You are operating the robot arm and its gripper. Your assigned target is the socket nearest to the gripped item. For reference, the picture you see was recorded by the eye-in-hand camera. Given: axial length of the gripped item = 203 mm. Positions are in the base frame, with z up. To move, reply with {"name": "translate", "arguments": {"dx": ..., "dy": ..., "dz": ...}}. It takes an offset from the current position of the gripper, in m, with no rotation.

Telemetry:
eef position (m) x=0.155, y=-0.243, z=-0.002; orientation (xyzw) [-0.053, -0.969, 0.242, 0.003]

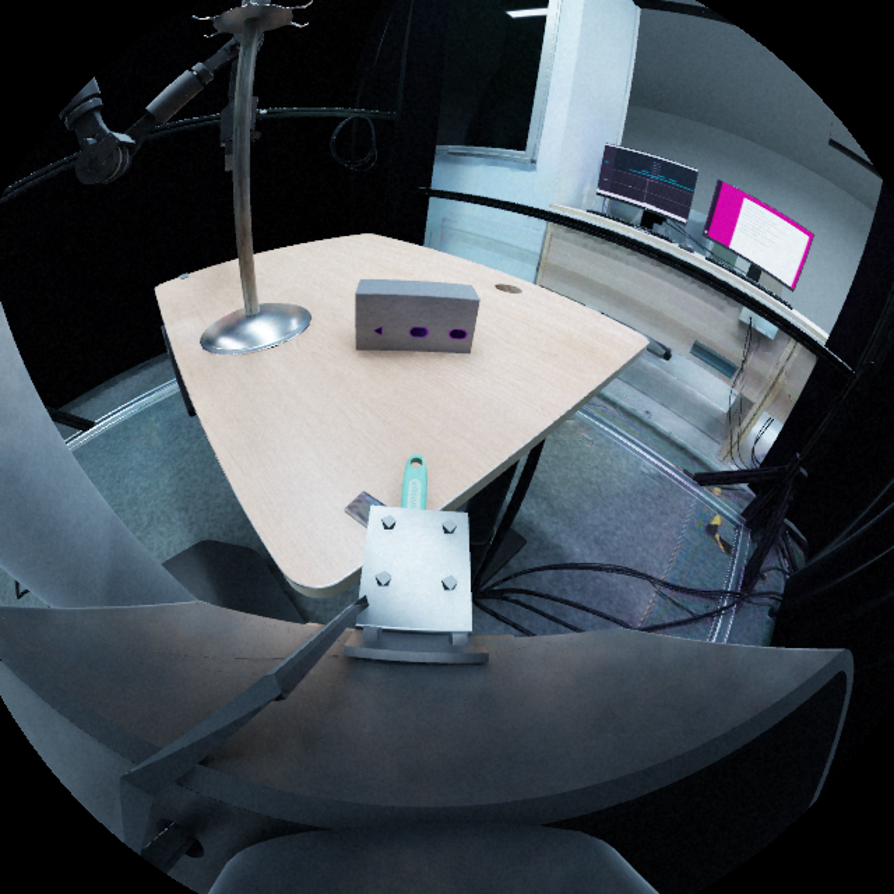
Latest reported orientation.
[-0.053, -0.969, 0.242, 0.003]
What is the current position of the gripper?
x=0.155, y=-0.243, z=-0.002
